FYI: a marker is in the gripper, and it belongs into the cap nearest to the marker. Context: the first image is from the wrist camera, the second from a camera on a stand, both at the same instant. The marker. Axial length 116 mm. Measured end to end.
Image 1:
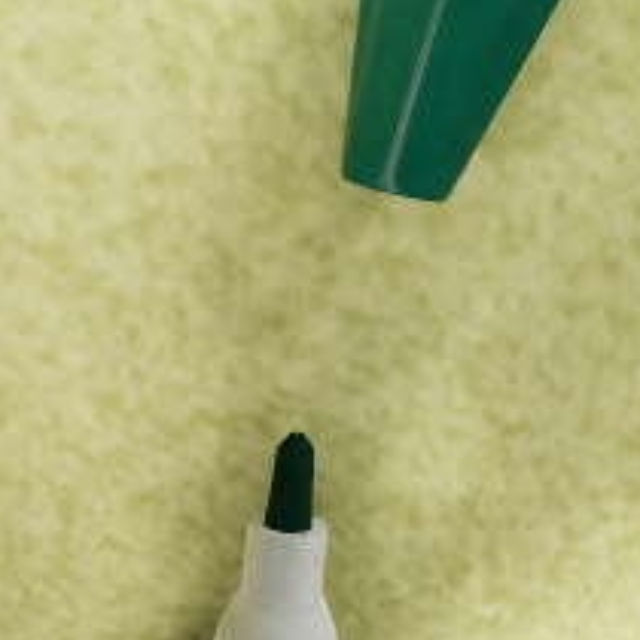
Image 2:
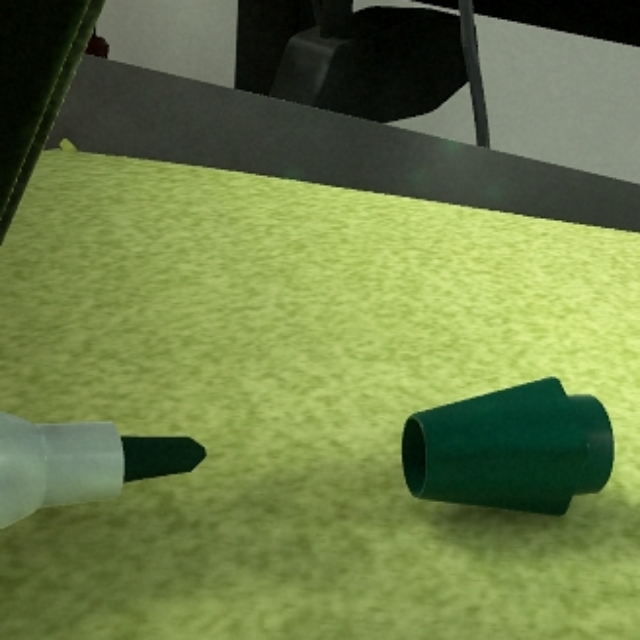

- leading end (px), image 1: (297, 432)
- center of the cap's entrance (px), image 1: (392, 189)
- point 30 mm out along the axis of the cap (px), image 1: (311, 443)
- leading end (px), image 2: (204, 452)
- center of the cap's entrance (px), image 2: (414, 456)
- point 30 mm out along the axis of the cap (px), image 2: (195, 471)
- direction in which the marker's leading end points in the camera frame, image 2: [0.78, -0.04, 0.62]
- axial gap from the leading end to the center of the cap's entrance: 29 mm
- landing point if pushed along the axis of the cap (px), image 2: (409, 439)
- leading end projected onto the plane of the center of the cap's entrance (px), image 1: (374, 187)

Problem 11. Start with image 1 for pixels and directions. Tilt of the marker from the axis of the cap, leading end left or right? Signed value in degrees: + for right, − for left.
-11

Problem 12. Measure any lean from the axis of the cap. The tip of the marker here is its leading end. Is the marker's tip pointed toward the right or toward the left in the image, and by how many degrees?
Toward the left, 11°

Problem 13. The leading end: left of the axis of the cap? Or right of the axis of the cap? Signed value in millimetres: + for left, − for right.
2

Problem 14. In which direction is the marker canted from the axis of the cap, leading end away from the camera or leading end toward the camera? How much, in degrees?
away, 1°

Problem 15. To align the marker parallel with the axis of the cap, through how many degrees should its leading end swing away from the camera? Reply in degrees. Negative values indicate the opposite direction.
-1

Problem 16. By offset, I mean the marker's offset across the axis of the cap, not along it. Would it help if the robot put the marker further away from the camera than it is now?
Yes

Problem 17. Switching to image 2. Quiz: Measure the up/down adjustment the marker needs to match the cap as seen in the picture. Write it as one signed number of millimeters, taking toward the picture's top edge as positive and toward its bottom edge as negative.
-2 mm

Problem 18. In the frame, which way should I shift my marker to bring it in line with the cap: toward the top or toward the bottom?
bottom
